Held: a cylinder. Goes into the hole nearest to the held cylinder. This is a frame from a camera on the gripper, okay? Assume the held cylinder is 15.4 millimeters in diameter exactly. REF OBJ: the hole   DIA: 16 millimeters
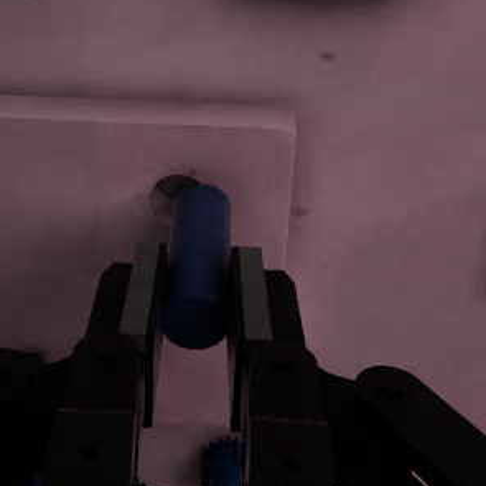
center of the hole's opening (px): (178, 201)
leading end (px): (202, 208)
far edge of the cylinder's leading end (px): (200, 232)
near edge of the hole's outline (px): (180, 175)
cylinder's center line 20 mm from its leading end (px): (199, 249)
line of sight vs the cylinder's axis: 30°
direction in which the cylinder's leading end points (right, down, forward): [0.04, -0.43, 0.90]
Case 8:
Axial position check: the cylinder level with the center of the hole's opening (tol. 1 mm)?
no
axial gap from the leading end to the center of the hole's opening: 5 mm
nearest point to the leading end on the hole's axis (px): (177, 211)
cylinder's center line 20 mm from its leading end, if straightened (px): (199, 249)
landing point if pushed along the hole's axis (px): (203, 198)
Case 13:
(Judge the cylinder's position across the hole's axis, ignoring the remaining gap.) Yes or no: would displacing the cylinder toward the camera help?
No
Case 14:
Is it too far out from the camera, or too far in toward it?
Too far in toward the camera, 2 mm.
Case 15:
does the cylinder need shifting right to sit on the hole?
no
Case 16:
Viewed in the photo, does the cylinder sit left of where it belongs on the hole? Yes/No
No
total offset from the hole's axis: 7 mm
